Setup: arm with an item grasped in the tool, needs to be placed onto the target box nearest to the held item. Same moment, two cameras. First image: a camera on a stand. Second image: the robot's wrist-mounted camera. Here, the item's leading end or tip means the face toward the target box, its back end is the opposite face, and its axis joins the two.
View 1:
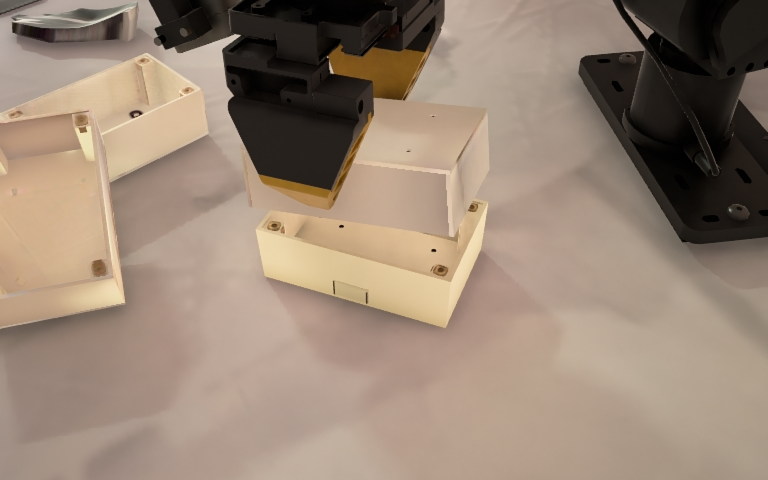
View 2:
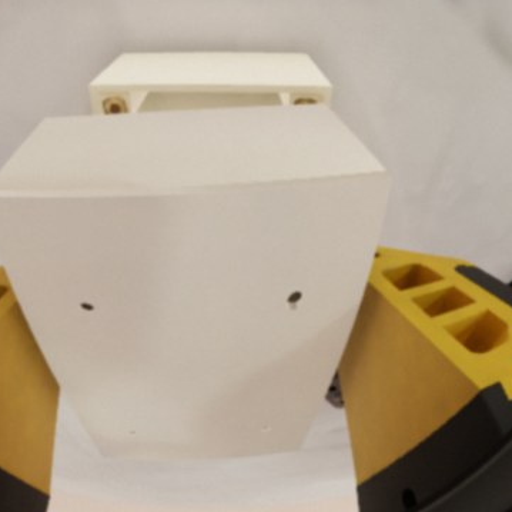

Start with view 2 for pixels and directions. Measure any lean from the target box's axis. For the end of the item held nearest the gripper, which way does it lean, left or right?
right
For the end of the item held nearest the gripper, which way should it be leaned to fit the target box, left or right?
left
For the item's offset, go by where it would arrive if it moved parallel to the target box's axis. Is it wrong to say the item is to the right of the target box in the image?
Yes
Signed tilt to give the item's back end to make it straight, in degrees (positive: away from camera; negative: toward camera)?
+7.0°
